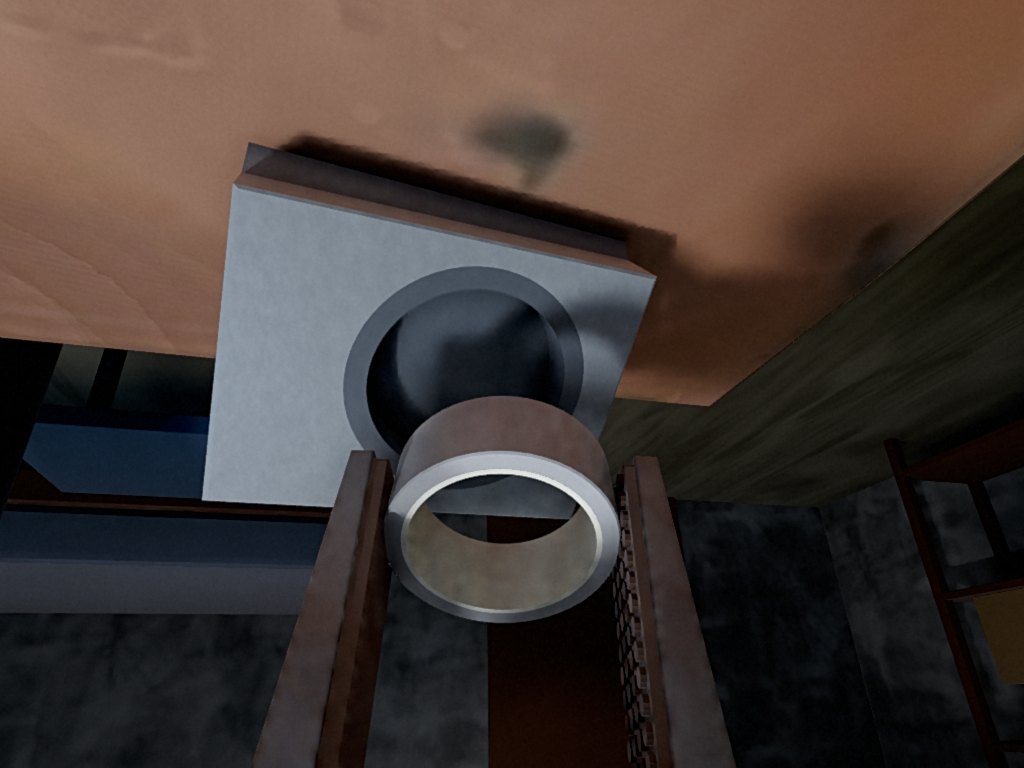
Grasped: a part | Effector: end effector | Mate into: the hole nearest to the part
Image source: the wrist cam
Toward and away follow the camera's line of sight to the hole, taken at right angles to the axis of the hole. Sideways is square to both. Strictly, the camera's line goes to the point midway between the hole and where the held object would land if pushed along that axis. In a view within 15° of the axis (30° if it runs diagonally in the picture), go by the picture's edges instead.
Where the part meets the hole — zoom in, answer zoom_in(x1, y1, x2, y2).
zoom_in(190, 220, 650, 680)
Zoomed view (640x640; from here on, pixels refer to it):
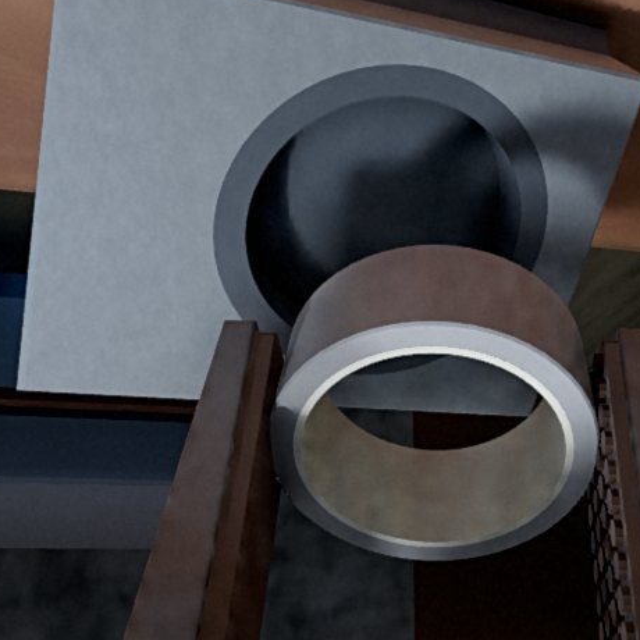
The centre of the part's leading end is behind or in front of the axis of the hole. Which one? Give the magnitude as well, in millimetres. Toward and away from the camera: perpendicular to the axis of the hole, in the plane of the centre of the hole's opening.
behind, 14.9 mm
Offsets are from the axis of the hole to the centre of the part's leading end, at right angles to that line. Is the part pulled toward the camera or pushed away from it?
pushed
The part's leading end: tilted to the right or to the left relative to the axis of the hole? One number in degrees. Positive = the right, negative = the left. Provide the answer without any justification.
18
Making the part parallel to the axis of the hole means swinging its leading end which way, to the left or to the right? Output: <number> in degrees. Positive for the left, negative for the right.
18
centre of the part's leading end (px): x=436, y=366
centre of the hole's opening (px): x=389, y=231
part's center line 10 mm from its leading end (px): x=434, y=412
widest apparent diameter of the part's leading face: 294 px
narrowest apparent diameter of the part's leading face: 225 px
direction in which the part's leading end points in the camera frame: [0.01, -0.53, 0.85]
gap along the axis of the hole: 19.0 mm
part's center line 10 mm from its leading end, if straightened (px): x=454, y=405
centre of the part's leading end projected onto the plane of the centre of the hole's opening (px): x=407, y=306
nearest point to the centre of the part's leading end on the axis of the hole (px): x=417, y=286
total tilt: 18°
